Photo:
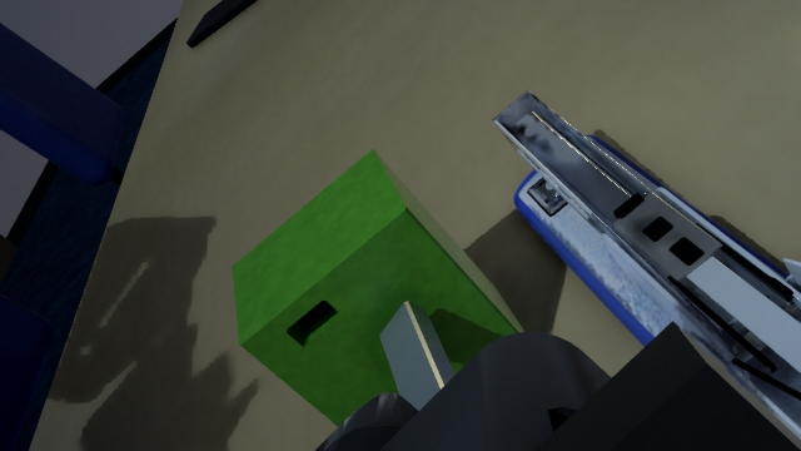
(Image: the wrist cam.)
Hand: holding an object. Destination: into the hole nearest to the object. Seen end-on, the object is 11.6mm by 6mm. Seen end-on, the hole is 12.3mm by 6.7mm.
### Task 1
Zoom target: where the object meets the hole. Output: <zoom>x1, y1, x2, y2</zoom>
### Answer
<zoom>240, 151, 540, 451</zoom>
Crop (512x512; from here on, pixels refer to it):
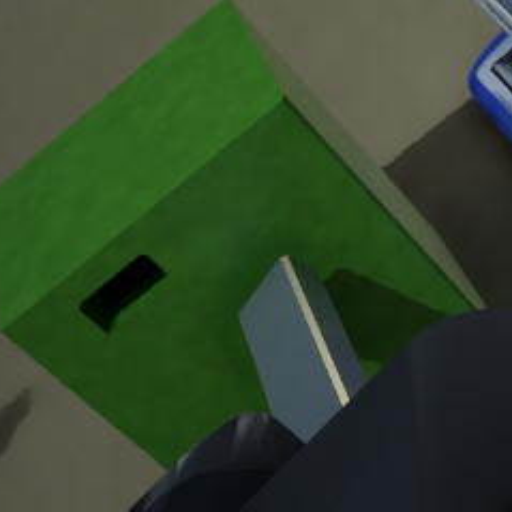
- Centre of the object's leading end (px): (276, 294)
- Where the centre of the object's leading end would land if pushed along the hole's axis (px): (268, 276)

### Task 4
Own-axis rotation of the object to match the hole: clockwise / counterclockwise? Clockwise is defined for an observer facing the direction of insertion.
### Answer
Clockwise

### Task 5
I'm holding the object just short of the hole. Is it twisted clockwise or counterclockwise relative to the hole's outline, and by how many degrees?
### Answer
Counterclockwise, 16.8 degrees.

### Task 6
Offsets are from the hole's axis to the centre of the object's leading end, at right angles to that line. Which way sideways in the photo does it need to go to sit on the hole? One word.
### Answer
left

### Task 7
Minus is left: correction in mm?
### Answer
-19.7 mm
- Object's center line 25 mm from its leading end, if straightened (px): (323, 403)
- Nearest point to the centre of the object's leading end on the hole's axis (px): (130, 312)
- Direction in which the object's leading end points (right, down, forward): [-0.22, -0.44, 0.87]
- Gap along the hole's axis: 0.0047 m

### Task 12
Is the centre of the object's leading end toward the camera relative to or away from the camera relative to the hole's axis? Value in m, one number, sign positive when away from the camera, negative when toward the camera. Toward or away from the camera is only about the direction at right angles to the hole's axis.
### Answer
+0.0051

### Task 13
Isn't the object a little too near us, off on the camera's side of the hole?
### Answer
No
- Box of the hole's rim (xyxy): [75, 251, 174, 335]

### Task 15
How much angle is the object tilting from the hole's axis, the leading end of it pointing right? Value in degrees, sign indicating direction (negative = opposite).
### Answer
+0.9
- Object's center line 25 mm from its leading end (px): (320, 405)
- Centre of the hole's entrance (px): (125, 293)
